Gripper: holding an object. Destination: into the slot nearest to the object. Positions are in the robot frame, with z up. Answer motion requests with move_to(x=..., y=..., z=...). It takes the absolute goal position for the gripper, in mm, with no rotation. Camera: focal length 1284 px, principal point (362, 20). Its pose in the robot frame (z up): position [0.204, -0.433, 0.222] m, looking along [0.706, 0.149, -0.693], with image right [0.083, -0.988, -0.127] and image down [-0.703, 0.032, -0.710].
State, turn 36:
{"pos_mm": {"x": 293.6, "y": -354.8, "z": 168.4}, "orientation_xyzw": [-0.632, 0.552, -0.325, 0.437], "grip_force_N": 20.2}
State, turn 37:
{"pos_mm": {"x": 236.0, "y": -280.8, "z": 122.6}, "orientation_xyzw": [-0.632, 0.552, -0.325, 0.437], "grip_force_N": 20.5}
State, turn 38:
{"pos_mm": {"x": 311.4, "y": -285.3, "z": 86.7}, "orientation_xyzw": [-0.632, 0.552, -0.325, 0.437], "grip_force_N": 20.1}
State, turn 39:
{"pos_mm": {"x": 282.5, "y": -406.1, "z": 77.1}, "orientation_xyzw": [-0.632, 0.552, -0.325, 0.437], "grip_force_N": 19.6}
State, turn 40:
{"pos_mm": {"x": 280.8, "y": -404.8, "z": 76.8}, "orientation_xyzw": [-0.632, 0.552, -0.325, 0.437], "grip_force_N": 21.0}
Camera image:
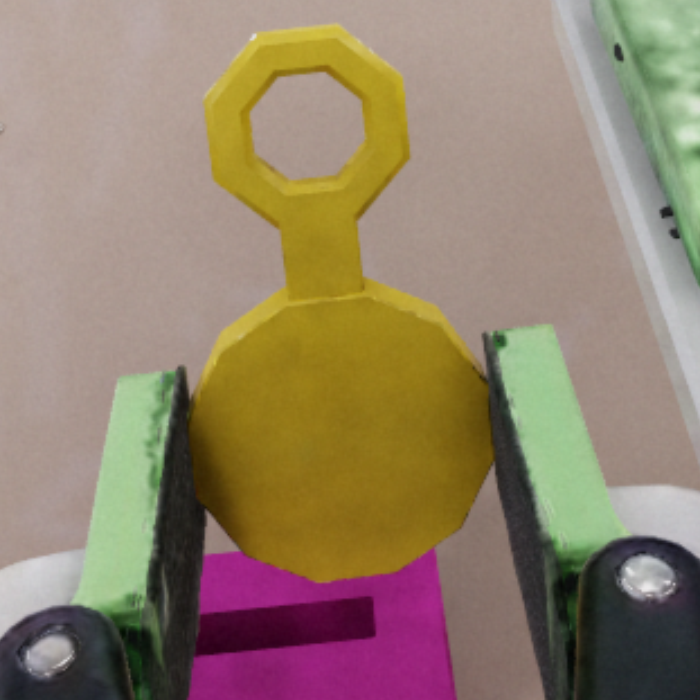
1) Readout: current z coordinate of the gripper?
76.8

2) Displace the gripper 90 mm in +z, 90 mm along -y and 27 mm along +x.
move_to(x=307.8, y=-494.8, z=166.8)

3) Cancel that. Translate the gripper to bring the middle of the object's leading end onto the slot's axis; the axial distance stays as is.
move_to(x=277.6, y=-388.4, z=78.2)

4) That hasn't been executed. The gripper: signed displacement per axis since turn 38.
{"x": -30.6, "y": -119.5, "z": -9.9}

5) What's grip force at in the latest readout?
21.0 N
